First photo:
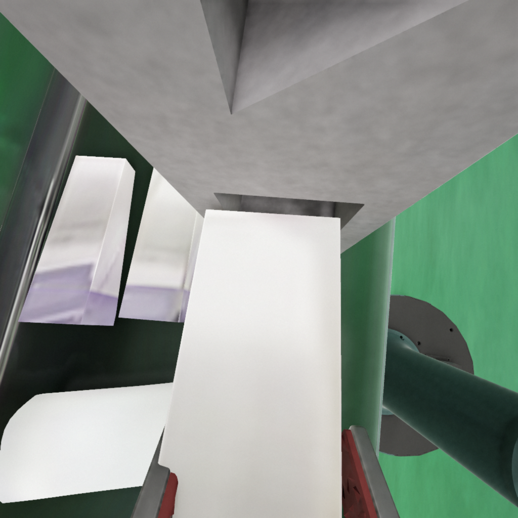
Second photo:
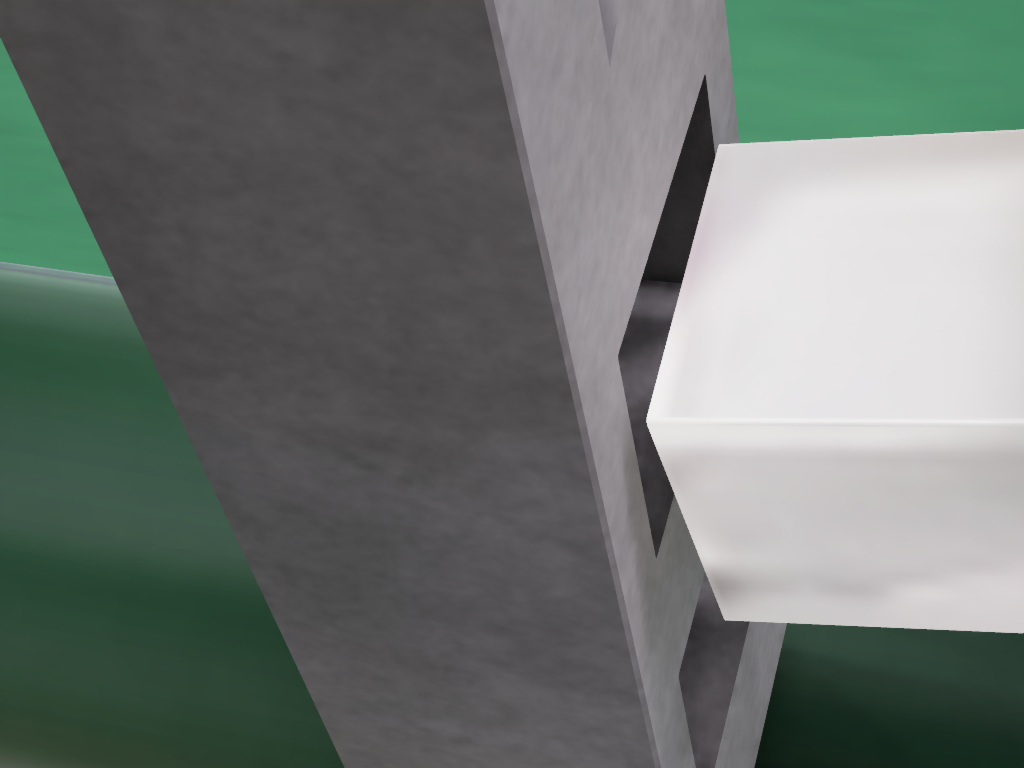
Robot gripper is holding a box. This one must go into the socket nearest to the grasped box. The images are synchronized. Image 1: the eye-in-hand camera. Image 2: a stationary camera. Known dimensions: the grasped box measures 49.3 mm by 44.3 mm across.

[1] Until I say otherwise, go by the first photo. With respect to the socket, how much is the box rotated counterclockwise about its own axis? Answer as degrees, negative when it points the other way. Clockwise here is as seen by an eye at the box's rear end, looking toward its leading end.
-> -1
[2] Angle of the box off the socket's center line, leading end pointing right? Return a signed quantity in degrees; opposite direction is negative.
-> -1
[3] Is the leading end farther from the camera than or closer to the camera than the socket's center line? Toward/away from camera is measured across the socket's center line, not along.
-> Farther
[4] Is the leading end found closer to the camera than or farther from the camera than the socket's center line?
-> Farther
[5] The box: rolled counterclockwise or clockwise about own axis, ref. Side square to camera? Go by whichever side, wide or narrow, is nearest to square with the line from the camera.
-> Counterclockwise
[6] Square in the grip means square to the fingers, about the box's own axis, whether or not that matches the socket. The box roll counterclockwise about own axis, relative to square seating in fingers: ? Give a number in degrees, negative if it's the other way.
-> 7
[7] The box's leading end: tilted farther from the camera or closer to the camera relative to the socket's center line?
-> Farther
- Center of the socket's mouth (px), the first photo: (284, 220)
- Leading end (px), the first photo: (271, 237)
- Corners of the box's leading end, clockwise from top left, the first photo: (205, 209), (340, 218), (317, 256), (227, 249)
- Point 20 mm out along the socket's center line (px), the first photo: (280, 266)
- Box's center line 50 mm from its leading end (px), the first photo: (260, 355)
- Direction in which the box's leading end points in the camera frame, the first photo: [0.10, -0.95, 0.29]
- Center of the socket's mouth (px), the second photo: (680, 318)
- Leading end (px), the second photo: (722, 383)
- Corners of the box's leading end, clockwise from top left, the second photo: (719, 142), (784, 352), (725, 622), (645, 421)
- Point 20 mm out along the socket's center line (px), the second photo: (824, 334)
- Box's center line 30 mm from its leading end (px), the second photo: (940, 382)
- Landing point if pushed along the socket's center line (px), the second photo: (676, 377)
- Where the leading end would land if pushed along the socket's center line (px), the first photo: (273, 223)
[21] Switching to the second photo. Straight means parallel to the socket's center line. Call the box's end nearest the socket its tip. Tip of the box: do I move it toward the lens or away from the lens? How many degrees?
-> Toward the lens, 6°
